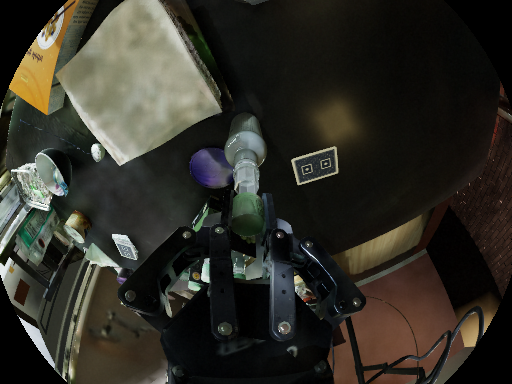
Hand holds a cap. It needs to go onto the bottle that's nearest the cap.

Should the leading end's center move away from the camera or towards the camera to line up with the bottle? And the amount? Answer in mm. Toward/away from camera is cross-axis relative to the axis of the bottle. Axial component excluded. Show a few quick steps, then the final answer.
Leading end at (247, 204), bottle at (246, 188)
Gap along the axis ≈ 15.3 mm
Pushed straight on, it lands at (246, 192)
Its miss has a component of 3.5 px away from the camera
Scale that way ≈ 0.92 px/mm
Offset = 3.5 / 0.92 = 3.8 mm
So: Towards, 3.8 mm
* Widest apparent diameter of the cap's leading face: 32 px
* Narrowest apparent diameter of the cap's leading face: 23 px
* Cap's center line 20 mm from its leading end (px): (247, 223)
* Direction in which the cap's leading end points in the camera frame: [-0.05, -0.63, 0.78]
